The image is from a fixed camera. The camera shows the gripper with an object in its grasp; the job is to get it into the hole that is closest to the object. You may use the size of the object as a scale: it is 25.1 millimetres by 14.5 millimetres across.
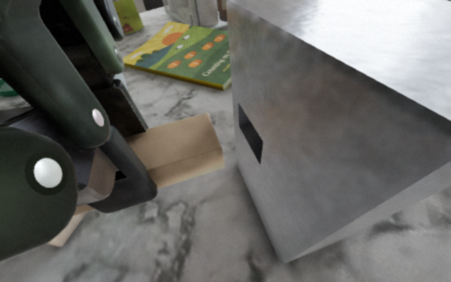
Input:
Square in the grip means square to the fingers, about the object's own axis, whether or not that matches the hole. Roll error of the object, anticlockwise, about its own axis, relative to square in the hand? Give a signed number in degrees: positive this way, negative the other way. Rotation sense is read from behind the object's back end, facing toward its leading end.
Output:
1.6

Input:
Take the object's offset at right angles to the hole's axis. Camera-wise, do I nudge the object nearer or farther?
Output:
nearer
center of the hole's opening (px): [248, 132]
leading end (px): [216, 138]
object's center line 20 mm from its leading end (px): [175, 151]
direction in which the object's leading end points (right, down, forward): [0.95, -0.28, 0.13]
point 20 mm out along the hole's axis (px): [206, 145]
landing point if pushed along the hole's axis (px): [244, 130]
